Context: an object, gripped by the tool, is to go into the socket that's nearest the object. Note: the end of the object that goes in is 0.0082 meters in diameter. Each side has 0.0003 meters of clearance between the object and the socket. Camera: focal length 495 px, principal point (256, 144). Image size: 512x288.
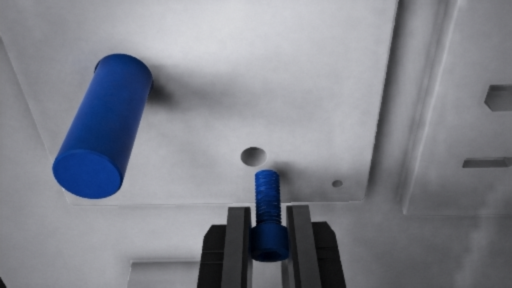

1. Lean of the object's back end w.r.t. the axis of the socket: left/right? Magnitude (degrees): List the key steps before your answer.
Leading end at (267, 175)
20 mm back along its center line: (269, 230)
If it were straight, that would be at (268, 220)
The difference has a component of 1.1 px right
At about 3.22 px/mm, that's 1.1 / 3.22 = 0.3 mm
Its back end leans asin(0.3 / 20) = 1° that way, so its leading end points left
=> 1° right

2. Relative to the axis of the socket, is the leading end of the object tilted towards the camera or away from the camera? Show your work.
If it were straight, the object would be seen about 44° from end-on
It's seen about 61° from end-on
Its back end leans 61 - 44 = 17° away from the camera, so its leading end points towards the camera
=> Towards

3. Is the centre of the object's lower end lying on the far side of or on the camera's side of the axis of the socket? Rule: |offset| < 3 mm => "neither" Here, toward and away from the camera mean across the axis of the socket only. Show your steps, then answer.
Leading end at (267, 175), socket at (254, 157)
Gap along the axis ≈ 4.4 mm
Pushed straight in, it lands at (266, 166)
Its miss has a component of 9.0 px away from the camera
Scale that way ≈ 2.16 px/mm
Offset = 9.0 / 2.16 = 4.2 mm
=> Far side
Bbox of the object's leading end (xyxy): [254, 169, 279, 181]
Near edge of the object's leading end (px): (267, 169)
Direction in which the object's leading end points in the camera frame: [-0.02, -0.84, 0.55]
